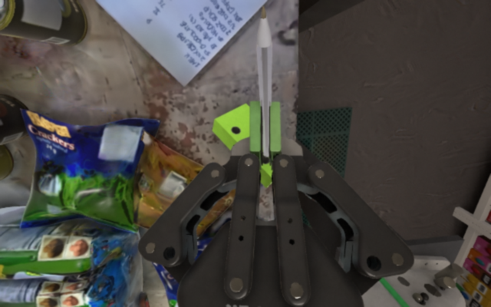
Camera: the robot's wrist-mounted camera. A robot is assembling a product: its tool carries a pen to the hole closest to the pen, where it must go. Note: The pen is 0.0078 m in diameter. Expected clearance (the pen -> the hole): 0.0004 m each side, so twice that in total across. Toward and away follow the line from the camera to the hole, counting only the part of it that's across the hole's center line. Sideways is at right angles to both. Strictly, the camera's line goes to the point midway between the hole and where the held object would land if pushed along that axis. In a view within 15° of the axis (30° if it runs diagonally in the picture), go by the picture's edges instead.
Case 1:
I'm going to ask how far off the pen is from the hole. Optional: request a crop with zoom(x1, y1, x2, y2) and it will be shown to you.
zoom(210, 100, 310, 200)
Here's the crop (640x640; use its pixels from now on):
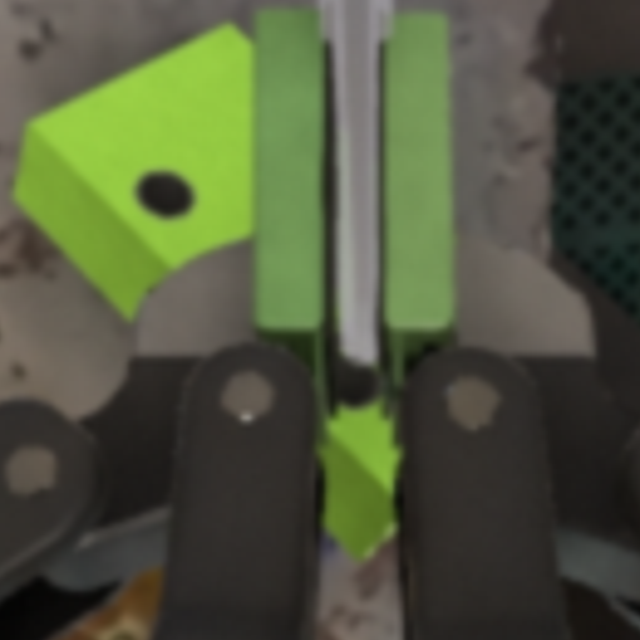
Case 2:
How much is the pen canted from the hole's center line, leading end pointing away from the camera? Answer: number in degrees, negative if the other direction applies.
19.1
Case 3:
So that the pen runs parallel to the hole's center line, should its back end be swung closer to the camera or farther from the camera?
farther
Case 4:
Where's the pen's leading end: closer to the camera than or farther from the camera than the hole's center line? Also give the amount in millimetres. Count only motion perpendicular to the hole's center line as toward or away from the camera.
6.4 mm farther
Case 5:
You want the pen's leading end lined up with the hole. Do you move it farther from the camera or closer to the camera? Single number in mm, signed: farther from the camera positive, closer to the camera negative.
-6.4
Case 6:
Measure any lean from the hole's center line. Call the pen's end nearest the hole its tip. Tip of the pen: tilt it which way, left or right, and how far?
12.5° to the left
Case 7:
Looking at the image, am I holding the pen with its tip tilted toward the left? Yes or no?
No
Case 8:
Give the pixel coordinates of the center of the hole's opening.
[350, 381]
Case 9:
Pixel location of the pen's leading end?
[364, 345]
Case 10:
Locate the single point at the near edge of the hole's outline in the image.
[338, 400]
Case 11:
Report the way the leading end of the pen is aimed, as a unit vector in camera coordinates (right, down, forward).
[0.11, 0.40, 0.91]
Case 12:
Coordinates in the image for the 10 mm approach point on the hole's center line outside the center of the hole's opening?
[372, 346]
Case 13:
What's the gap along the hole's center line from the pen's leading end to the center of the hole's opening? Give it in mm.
1.3 mm
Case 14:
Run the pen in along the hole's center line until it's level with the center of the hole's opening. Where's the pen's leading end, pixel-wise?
[362, 350]
